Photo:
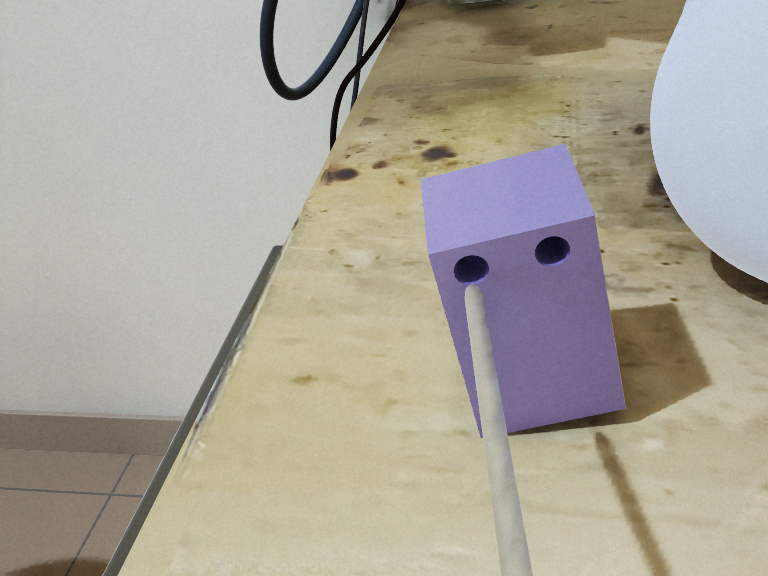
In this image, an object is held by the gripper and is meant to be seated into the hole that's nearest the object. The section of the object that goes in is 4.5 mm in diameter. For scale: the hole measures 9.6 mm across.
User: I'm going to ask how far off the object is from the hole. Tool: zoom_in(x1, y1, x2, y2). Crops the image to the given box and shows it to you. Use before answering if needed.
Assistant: zoom_in(330, 190, 550, 410)
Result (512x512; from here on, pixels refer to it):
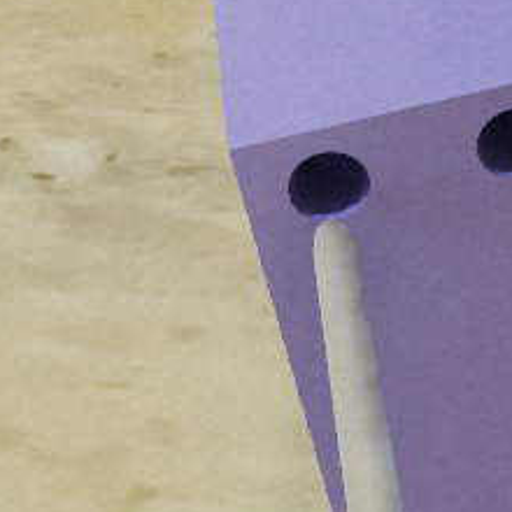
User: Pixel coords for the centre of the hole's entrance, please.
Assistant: (329, 186)
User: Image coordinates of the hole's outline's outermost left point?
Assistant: (287, 193)
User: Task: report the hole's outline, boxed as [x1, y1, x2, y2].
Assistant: [287, 151, 370, 221]
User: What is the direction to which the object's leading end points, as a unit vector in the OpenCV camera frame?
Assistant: [0.03, -0.37, 0.93]
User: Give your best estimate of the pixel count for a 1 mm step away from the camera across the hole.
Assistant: 7.1
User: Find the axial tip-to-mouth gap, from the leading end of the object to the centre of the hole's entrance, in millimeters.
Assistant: 14.5 mm
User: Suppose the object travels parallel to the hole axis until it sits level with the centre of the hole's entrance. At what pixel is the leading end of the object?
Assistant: (318, 154)
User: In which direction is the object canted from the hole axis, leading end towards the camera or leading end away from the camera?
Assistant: Away
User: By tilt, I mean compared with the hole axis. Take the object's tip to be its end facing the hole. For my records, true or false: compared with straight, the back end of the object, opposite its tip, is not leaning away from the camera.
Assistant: True
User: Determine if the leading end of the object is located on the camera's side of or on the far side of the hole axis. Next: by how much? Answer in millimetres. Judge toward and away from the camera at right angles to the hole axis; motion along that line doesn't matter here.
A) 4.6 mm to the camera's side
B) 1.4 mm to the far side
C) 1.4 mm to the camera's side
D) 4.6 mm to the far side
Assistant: A
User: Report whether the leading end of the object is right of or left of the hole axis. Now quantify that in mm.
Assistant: Left, 0.6 mm
